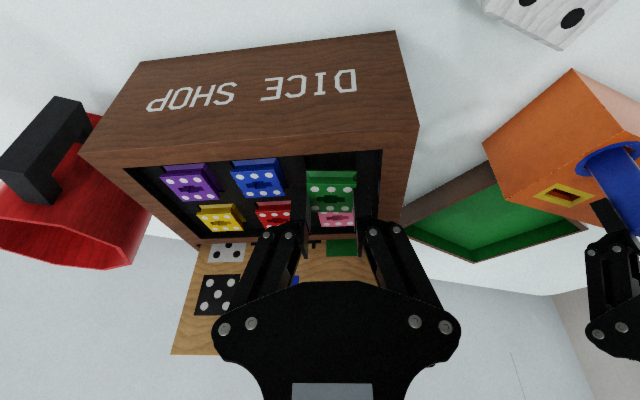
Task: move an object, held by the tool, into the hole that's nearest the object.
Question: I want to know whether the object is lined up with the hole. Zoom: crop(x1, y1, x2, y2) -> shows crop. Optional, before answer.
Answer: crop(280, 130, 380, 230)
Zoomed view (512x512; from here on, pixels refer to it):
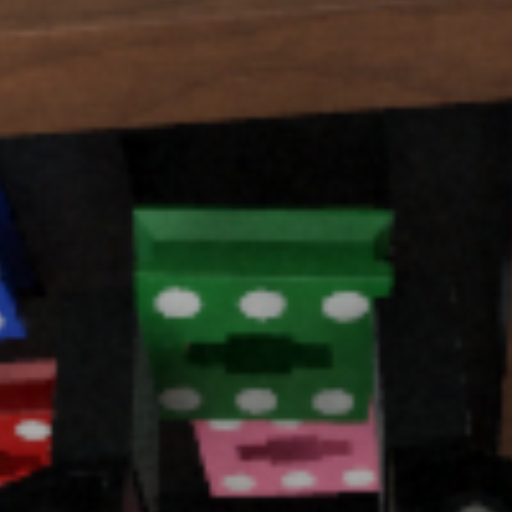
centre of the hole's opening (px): (263, 209)
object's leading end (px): (258, 273)
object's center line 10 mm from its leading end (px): (259, 347)
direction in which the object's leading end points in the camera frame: [0.02, -0.80, 0.60]
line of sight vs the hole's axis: 50 degrees
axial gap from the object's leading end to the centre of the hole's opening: 9 mm
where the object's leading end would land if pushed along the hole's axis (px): (259, 208)
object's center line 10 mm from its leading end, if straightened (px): (258, 350)

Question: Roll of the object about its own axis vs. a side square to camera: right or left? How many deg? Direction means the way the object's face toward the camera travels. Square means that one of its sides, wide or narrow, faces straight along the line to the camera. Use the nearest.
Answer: 2 degrees right

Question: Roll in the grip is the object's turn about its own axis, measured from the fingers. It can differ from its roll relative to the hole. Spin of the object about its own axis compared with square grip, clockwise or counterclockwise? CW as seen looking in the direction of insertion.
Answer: clockwise

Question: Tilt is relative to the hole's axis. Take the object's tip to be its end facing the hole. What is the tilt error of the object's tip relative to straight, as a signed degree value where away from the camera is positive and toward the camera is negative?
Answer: +3°

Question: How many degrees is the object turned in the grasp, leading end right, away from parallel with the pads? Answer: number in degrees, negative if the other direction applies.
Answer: 0

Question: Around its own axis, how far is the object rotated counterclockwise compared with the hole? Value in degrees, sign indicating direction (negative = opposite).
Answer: -8

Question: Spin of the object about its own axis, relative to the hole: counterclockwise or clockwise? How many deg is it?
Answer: 8 degrees clockwise
